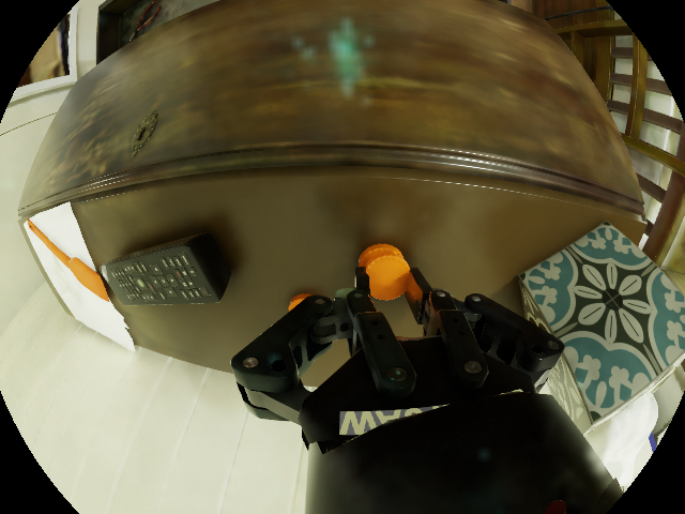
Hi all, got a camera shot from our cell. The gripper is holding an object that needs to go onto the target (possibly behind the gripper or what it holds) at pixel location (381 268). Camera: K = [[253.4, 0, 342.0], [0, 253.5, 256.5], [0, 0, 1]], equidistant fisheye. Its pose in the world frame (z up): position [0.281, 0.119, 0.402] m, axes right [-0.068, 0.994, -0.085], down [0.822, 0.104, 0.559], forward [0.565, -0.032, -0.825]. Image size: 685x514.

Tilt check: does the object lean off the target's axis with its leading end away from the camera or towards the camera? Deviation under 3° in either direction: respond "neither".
away
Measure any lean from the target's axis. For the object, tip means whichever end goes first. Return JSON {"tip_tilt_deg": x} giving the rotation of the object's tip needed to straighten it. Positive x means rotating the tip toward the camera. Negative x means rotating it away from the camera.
{"tip_tilt_deg": 14.3}
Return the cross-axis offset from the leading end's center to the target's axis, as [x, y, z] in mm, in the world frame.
[-1.0, -3.1, 0.0]
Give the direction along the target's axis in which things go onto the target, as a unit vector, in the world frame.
[0.00, 0.00, -1.00]
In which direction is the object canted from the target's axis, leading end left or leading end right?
left
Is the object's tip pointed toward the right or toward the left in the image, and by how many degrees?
Toward the left, 6.1°
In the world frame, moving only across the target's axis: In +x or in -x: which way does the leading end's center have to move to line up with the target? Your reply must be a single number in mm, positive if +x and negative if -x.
-1.0
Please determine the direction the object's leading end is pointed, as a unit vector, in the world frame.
[0.26, -0.05, -0.96]
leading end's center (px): (386, 274)
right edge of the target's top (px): (405, 266)
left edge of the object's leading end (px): (362, 277)
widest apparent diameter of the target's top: 46 px
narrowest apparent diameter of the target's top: 37 px
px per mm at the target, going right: 1.5
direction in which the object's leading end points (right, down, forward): [0.02, -0.33, 0.94]
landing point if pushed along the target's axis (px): (385, 270)
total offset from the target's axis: 3.3 mm
